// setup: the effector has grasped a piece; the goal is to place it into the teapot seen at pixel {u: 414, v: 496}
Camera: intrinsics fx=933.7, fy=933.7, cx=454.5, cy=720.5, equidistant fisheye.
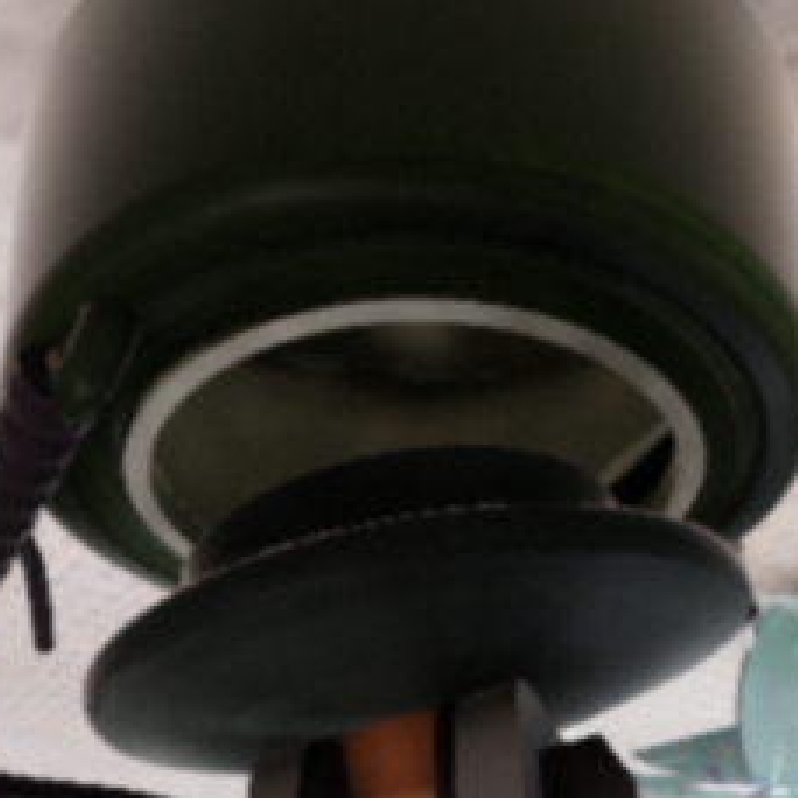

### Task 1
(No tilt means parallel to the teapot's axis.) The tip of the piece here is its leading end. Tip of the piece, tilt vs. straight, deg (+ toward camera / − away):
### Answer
3°
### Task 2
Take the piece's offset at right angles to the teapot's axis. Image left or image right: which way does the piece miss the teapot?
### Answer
Image left
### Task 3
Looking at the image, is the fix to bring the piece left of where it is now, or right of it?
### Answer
The fix is to bring it right.
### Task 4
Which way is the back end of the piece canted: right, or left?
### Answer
It's canted right.
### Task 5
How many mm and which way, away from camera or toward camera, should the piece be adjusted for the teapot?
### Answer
2.4 mm away from the camera.
